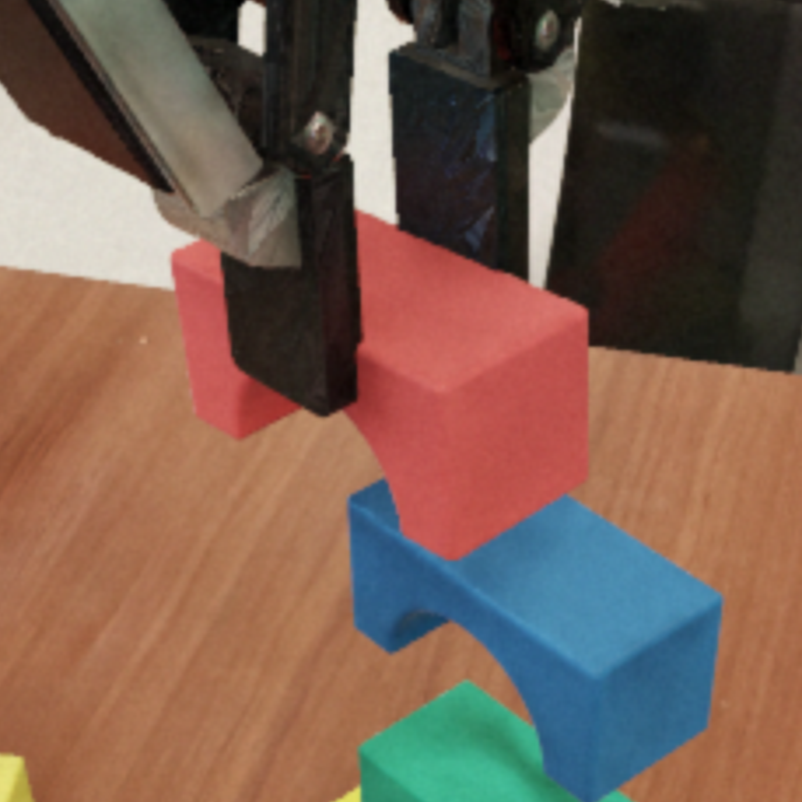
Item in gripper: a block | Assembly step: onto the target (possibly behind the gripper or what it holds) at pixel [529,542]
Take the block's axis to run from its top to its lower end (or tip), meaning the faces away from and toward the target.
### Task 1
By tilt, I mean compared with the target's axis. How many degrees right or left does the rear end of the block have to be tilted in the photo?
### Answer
2° right.
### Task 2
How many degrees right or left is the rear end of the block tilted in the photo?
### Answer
2° left.
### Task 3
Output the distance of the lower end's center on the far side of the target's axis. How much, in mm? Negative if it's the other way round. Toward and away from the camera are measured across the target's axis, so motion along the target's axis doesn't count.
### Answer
1.1
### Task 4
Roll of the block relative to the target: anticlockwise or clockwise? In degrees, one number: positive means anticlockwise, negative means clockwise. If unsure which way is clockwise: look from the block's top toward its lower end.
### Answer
3
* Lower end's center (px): x=385, y=449
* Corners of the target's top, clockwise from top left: x=341, y=494, x=471, y=427, x=729, y=593, x=597, y=676
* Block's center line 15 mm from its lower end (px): x=378, y=364
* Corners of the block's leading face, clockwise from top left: x=192, y=418, x=329, y=348, x=592, y=481, x=452, y=568
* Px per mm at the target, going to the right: 6.2
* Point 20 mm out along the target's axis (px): x=532, y=440
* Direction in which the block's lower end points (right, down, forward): [0.04, 0.76, 0.65]
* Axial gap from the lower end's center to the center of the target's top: 17.7 mm
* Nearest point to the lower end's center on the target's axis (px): x=532, y=452
